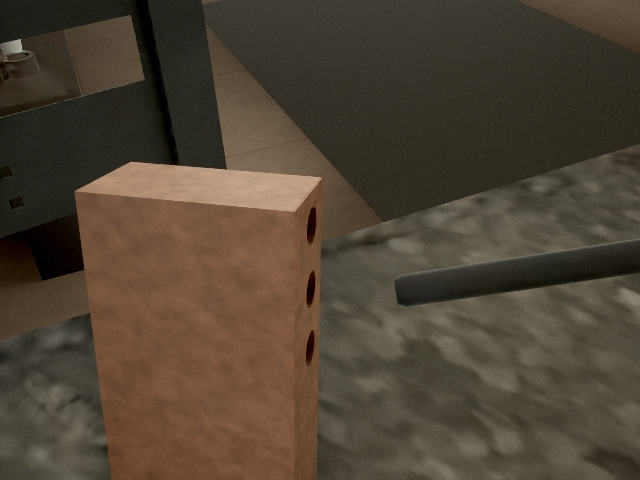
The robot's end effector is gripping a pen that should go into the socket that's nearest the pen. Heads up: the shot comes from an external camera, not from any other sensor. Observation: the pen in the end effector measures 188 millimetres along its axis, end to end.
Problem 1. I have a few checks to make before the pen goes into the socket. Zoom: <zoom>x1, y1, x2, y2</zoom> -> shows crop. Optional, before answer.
<zoom>290, 100, 590, 400</zoom>
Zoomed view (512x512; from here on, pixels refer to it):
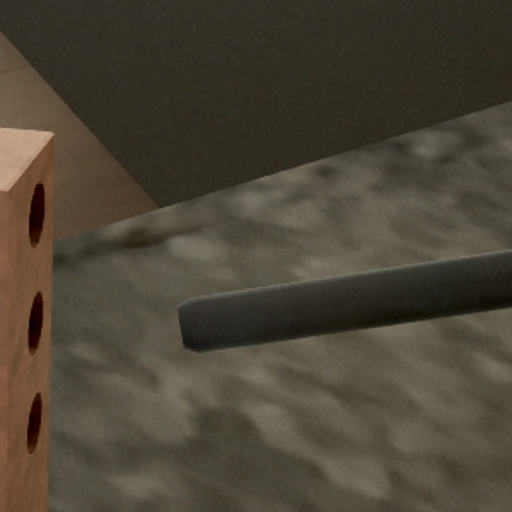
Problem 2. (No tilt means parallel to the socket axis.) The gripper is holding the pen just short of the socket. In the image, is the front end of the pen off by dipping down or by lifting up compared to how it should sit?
down
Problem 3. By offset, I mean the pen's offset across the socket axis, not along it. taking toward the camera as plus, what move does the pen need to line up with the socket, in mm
-2 mm
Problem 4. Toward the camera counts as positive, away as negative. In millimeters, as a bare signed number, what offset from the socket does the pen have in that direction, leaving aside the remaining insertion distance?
2
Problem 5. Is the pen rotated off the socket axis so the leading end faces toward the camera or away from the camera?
Toward
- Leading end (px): [180, 328]
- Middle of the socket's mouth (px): [35, 323]
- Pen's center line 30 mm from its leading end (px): [410, 293]
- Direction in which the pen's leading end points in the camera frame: [-0.98, 0.16, 0.12]
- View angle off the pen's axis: 89°
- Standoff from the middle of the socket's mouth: 20 mm
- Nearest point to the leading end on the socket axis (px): [180, 340]
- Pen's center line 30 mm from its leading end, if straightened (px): [415, 355]
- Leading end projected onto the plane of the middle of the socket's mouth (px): [34, 311]
